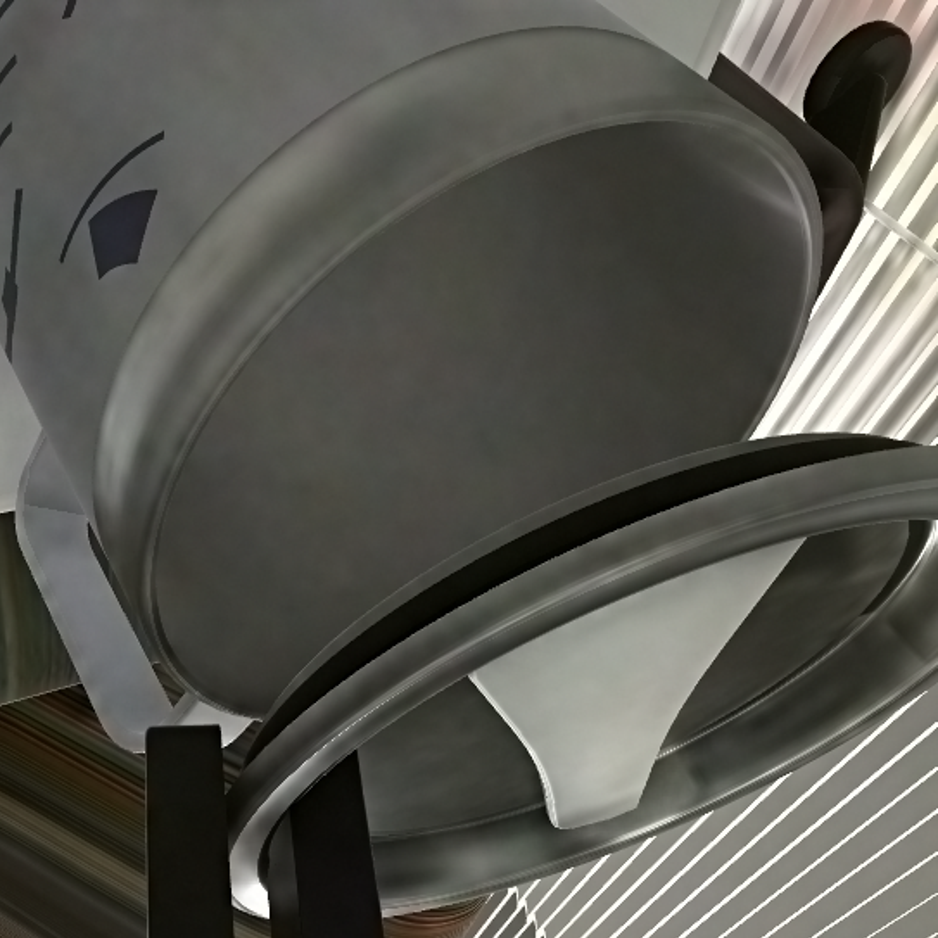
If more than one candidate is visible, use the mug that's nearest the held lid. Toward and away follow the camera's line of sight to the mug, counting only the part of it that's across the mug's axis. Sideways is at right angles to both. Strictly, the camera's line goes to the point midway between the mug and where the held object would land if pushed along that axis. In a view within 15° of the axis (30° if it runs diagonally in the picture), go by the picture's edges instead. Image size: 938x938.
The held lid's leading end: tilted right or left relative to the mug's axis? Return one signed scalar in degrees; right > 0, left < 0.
10
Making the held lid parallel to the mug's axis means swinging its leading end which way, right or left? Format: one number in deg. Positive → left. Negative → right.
10
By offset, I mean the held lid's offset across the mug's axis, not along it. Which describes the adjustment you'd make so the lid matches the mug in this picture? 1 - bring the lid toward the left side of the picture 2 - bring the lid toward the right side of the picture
2
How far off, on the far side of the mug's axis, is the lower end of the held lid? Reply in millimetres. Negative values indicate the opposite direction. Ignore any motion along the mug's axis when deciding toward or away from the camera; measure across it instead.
6.1
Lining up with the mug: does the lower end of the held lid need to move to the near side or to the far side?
Near side
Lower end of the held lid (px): (577, 677)
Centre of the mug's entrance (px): (492, 489)
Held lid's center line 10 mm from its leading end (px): (616, 754)
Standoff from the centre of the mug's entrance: 23.1 mm
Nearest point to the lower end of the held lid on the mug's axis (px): (606, 630)
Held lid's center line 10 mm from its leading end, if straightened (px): (630, 746)
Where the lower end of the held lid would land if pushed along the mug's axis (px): (471, 539)
